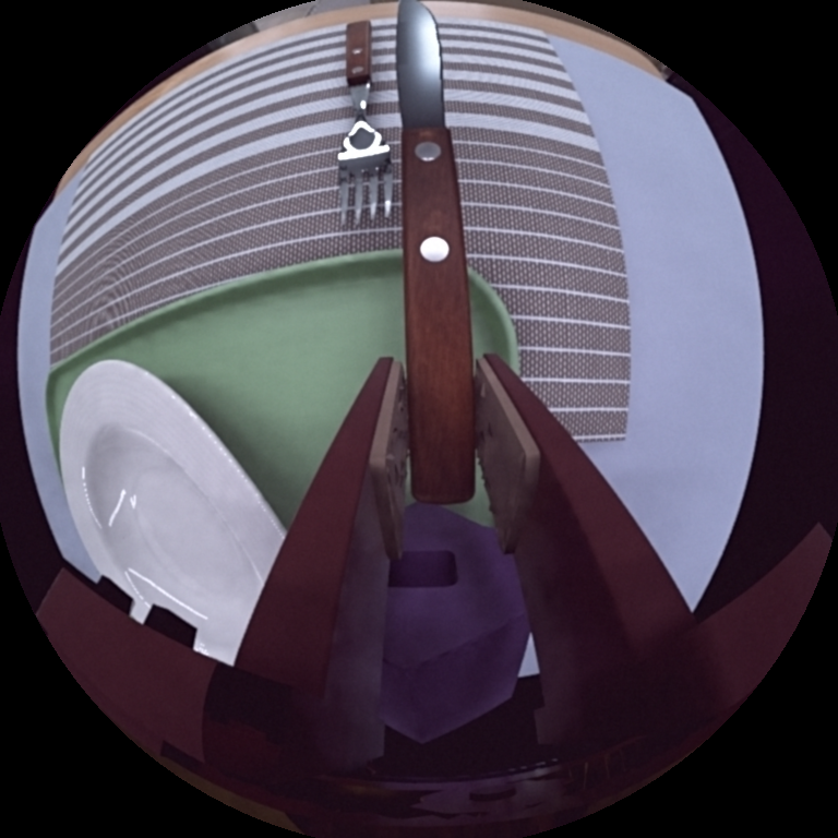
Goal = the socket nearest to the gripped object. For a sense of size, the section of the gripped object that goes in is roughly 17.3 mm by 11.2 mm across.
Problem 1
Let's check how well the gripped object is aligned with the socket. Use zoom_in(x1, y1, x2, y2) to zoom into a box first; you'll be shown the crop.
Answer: zoom_in(210, 328, 720, 838)
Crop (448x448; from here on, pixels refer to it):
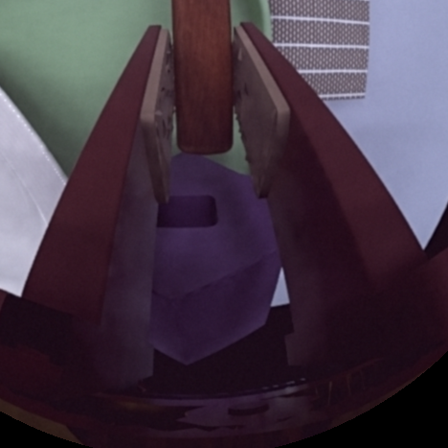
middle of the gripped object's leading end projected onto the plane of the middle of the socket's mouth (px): x=206, y=198
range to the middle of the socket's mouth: 8.8 cm

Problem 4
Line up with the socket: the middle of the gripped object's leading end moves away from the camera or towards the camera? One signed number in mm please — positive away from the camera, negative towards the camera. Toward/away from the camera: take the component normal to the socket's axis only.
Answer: -6

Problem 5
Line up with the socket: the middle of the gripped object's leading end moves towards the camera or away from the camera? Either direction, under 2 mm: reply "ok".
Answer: towards
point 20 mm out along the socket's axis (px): x=176, y=158

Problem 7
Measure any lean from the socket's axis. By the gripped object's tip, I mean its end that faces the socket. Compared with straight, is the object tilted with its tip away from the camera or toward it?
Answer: It's tilted with its tip away from the camera.
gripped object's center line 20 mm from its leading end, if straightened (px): x=201, y=87
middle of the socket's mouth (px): x=181, y=210

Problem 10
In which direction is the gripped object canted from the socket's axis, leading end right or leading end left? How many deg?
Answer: 1° left
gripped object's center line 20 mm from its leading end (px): x=203, y=88
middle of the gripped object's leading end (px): x=204, y=149
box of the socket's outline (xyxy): [142, 194, 218, 227]

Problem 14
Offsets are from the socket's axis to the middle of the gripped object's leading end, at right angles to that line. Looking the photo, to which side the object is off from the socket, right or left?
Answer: Right

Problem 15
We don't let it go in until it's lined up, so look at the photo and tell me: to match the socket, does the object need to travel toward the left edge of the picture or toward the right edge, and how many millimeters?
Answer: Toward the left edge, 9 mm
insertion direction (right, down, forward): [0.07, 0.98, 0.19]
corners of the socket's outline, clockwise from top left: x=151, y=195, x=216, y=194, x=218, y=226, x=142, y=227
